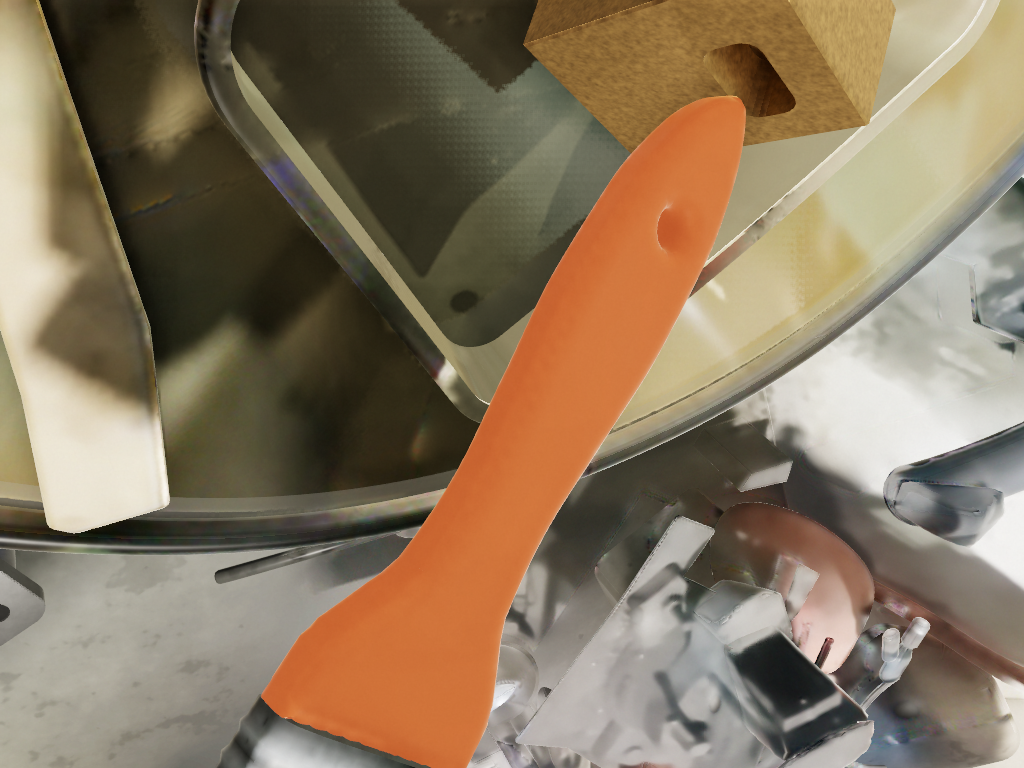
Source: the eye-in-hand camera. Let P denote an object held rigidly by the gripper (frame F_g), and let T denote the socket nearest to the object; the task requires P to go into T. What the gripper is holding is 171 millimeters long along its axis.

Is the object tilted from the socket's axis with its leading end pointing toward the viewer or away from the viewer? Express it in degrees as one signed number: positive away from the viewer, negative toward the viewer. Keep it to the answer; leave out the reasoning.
2
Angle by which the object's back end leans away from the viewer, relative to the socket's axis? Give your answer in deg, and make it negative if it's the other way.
-2
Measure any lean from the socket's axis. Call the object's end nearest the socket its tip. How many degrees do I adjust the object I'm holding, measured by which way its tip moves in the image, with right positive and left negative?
-12°
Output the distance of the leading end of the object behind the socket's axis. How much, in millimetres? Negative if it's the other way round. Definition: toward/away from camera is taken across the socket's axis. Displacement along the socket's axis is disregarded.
2.4
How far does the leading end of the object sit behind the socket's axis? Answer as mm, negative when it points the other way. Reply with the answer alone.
2.4
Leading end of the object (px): (728, 101)
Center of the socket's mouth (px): (750, 82)
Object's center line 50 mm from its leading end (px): (584, 355)
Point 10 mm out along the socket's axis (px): (735, 135)
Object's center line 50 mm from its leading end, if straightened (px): (648, 384)
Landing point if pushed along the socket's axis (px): (731, 88)
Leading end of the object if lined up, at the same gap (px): (746, 96)
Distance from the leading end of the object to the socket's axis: 3.6 mm
